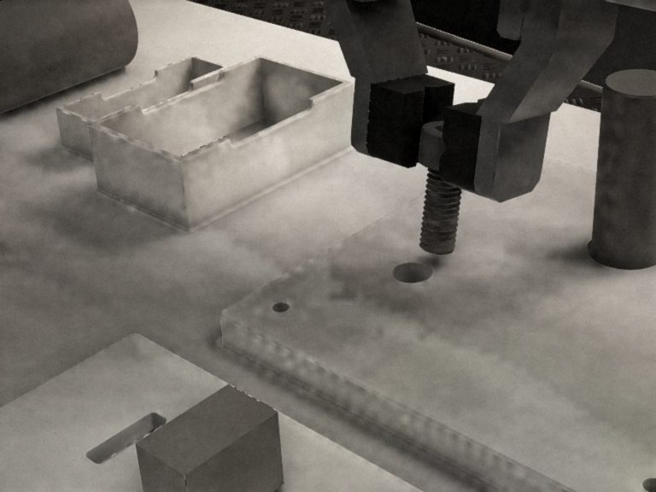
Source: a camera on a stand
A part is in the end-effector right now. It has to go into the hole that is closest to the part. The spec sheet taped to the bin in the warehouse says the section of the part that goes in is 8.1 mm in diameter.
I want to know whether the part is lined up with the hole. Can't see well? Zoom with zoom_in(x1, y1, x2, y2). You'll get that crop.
zoom_in(360, 160, 540, 340)
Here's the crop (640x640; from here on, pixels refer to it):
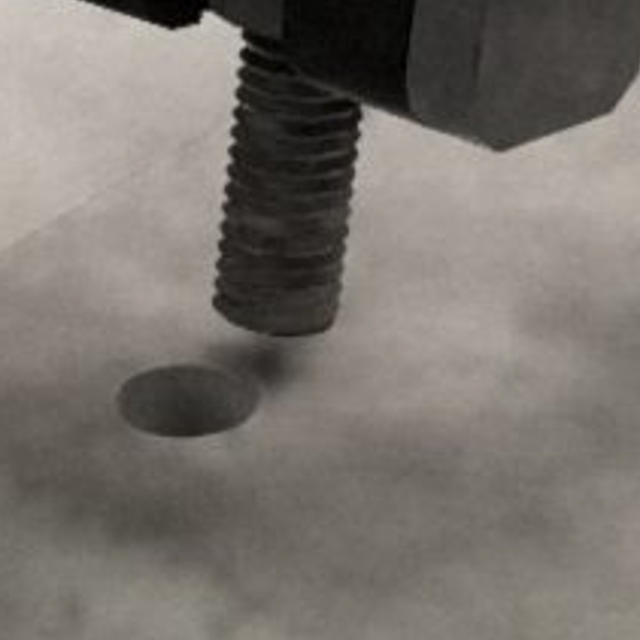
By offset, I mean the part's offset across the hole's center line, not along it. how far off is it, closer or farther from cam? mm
farther, 4 mm
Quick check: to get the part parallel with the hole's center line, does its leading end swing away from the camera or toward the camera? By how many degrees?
away, 7.8°
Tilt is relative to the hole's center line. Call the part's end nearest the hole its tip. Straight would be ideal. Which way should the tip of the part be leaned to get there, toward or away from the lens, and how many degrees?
Away from the lens, 7.8°
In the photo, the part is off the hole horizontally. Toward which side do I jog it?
The left side
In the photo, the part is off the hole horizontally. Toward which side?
The right side
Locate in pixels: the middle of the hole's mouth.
(185, 399)
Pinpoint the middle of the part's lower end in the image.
(274, 314)
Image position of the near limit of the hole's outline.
(185, 436)
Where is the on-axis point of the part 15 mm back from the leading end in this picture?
(299, 94)
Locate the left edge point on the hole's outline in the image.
(115, 399)
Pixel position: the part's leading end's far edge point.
(272, 290)
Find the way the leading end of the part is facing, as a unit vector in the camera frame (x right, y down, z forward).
[-0.07, 0.92, 0.38]
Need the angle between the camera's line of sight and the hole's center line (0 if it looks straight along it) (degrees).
58.9°
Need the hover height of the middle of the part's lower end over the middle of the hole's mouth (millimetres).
4 mm
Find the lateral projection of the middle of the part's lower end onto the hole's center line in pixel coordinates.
(184, 350)
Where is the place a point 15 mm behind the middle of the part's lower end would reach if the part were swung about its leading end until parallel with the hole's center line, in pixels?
(273, 106)
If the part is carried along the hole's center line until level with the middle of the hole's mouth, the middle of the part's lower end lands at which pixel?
(274, 363)
